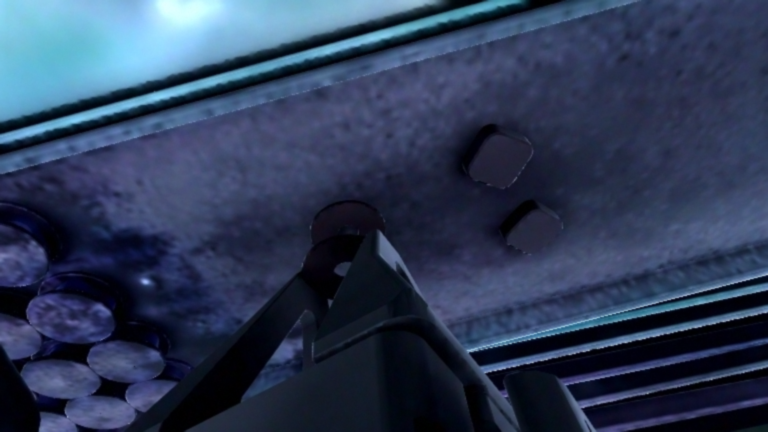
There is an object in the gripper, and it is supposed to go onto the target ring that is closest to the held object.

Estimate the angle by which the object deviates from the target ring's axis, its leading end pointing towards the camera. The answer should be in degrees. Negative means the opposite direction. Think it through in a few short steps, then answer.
Leading end at [345, 267]
10 mm back along its center line: [347, 288]
If it were straight, that would be at [348, 288]
The difference has a component of 0.1 px towards the camera
At about 2.16 px/mm, that's 0.1 / 2.16 = 0.0 mm
Its rear end leans asin(0.0 / 10) = 0° that way
So: 0
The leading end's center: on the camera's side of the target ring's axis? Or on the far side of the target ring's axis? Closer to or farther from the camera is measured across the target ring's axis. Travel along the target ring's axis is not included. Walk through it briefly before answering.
Leading end at [345, 267], target ring at [348, 234]
Gap along the axis ≈ 23.1 mm
Pushed straight on, it lands at [341, 224]
Its miss has a component of 10.2 px towards the camera
Scale that way ≈ 2.03 px/mm
Offset = 10.2 / 2.03 = 5.0 mm
So: camera's side
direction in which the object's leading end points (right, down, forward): [-0.13, -0.61, 0.78]
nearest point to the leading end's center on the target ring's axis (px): [353, 276]
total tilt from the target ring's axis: 0°
